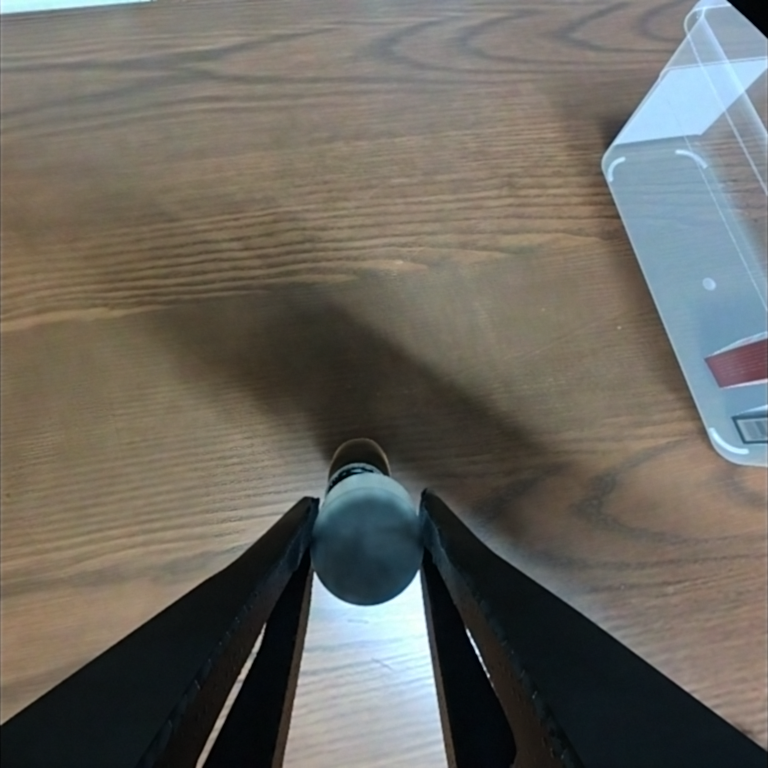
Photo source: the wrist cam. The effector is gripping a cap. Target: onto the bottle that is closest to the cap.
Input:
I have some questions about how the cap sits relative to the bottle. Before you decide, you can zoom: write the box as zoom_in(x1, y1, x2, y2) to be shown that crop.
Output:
zoom_in(270, 400, 480, 610)
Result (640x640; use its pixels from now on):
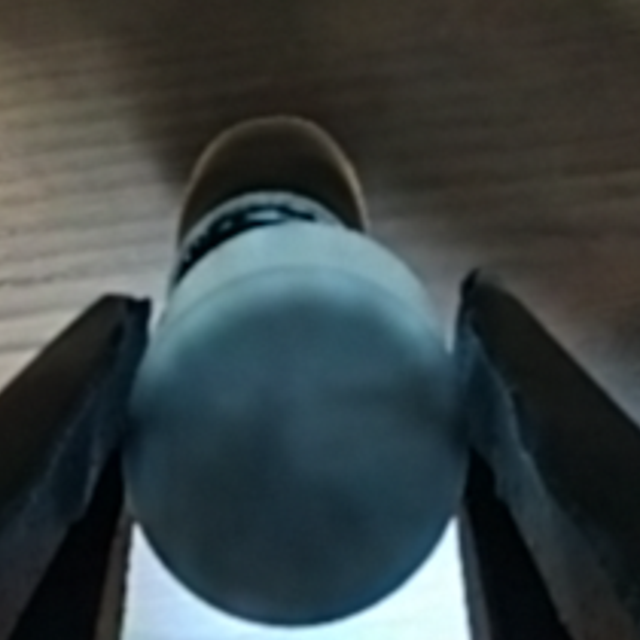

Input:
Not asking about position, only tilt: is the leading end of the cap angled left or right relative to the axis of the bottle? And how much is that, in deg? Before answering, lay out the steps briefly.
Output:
Leading end at [299, 376]
10 mm back along its center line: [297, 419]
If it were straight, that would be at [296, 404]
The difference has a component of 1.4 px right
At about 11.48 px/mm, that's 1.4 / 11.48 = 0.1 mm
Its back end leans asin(0.1 / 10) = 1° that way, so its leading end points left
=> left, 1°

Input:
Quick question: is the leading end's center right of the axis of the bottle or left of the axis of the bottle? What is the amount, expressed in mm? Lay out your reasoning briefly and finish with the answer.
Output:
Leading end at [299, 376], bottle at [263, 316]
Gap along the axis ≈ 29.6 mm
Pushed straight on, it lands at [303, 318]
Its miss has a component of 40.8 px right
Scale that way ≈ 7.71 px/mm
Offset = 40.8 / 7.71 = 5.3 mm
=> right, 5.3 mm

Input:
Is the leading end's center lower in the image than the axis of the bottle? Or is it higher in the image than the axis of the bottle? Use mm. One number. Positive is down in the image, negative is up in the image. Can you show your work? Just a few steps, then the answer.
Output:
Leading end at [299, 376], bottle at [263, 316]
Gap along the axis ≈ 29.6 mm
Pushed straight on, it lands at [303, 318]
Its miss has a component of 2.6 px down in the image
Scale that way ≈ 8.17 px/mm
Offset = 2.6 / 8.17 = 0.3 mm
=> 0.3

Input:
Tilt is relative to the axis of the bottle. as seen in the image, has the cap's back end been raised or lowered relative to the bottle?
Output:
it's been lowered.

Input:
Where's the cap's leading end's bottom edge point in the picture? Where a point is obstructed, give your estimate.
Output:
[297, 534]

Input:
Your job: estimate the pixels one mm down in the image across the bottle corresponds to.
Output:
8.2

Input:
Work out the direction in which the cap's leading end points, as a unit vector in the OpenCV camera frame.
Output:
[-0.04, 0.09, 1.00]

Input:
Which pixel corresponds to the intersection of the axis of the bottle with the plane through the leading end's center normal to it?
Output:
[245, 372]
